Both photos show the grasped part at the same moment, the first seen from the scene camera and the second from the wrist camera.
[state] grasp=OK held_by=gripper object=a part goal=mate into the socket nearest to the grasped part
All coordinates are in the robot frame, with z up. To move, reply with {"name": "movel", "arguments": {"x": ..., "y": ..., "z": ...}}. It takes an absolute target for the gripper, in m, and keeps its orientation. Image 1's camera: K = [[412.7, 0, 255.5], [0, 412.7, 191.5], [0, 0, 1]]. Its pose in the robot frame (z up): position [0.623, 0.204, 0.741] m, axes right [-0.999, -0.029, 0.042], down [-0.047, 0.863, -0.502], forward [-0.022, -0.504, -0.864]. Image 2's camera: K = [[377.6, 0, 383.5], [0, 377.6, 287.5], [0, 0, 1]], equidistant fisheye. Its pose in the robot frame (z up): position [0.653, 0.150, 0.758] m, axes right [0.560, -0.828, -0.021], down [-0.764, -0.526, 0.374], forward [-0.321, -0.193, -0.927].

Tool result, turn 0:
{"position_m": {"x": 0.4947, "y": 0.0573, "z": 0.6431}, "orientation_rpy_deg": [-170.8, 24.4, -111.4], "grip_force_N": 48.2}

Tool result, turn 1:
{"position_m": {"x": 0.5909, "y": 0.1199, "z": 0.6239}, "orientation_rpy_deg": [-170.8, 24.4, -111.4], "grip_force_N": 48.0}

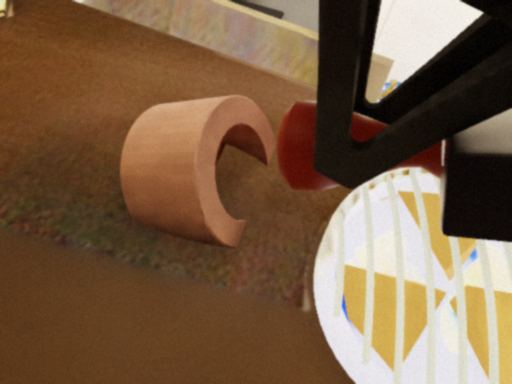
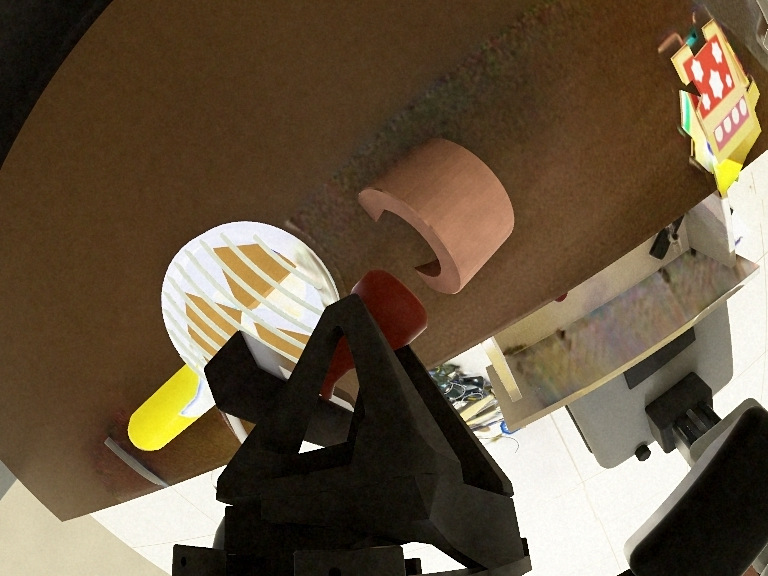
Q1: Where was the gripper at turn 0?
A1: {"x": 0.4947, "y": 0.0573, "z": 0.6431}

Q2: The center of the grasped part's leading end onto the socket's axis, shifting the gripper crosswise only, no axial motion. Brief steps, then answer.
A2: Now at {"x": 0.5909, "y": 0.1199, "z": 0.6239}
Move by {"x": 0.0050, "y": 0.0129, "z": 0.0019}
x: 0.5909 + 0.0050 = 0.5959
y: 0.1199 + 0.0129 = 0.1328
z: 0.6239 + 0.0019 = 0.6258
Answer: {"name": "movel", "arguments": {"x": 0.5959, "y": 0.1328, "z": 0.6258}}
